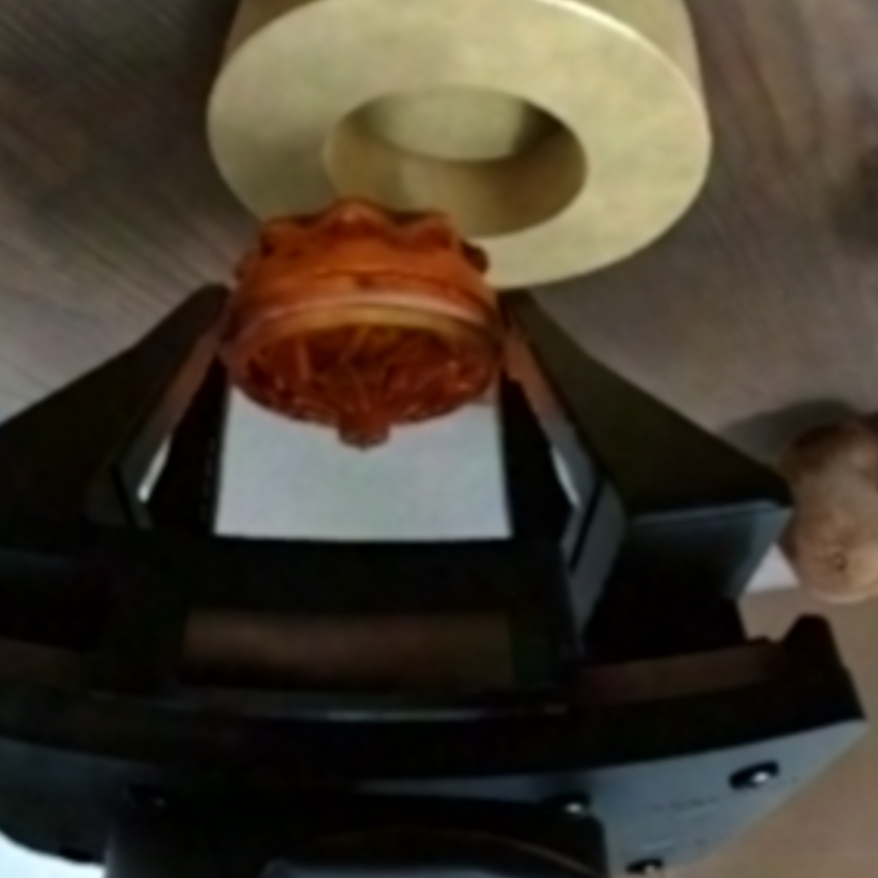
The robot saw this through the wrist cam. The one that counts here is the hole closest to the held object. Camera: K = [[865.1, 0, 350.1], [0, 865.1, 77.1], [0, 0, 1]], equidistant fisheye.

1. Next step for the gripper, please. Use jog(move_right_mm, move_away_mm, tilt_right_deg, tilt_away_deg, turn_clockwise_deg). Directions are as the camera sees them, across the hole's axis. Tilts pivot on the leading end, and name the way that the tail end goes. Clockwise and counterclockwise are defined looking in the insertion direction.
jog(16.2, -7.5, -8, 4, 0)
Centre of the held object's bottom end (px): (362, 271)
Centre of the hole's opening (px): (455, 171)
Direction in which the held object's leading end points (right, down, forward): [0.00, -0.70, 0.71]
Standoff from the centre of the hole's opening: 21 mm
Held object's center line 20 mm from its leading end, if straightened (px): (348, 364)
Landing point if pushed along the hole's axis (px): (375, 183)
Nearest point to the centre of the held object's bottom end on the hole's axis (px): (448, 262)
